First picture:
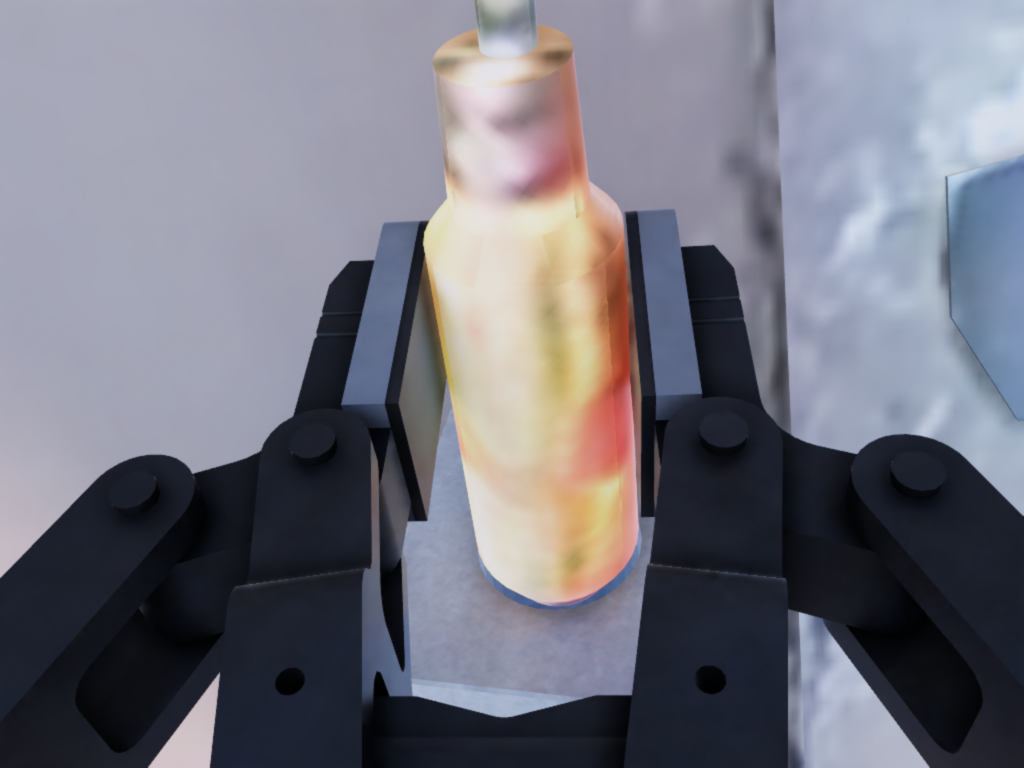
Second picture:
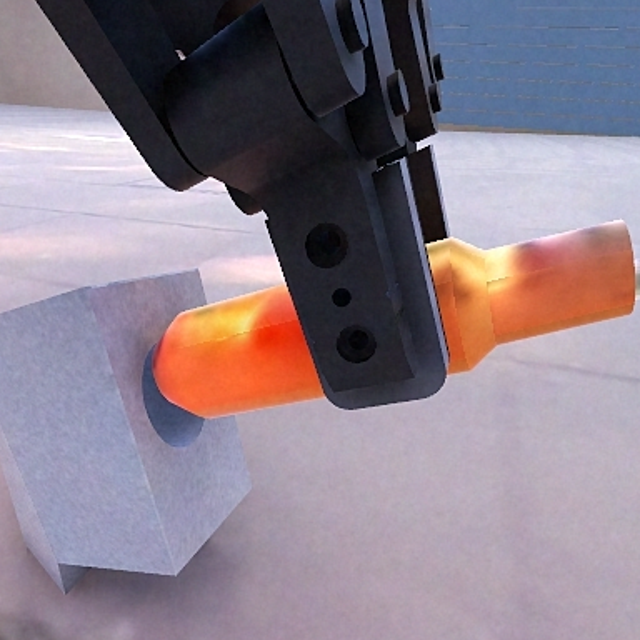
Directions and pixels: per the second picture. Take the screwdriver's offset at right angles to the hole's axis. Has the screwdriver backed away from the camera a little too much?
No
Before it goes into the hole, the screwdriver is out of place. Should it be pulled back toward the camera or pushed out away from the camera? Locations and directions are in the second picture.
Pushed out
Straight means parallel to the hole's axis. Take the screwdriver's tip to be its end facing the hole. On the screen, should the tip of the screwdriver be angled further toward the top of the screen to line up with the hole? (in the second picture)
Yes
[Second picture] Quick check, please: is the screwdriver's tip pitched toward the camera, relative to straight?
No
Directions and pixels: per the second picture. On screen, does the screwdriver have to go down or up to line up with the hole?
Down
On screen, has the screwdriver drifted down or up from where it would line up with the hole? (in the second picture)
Up
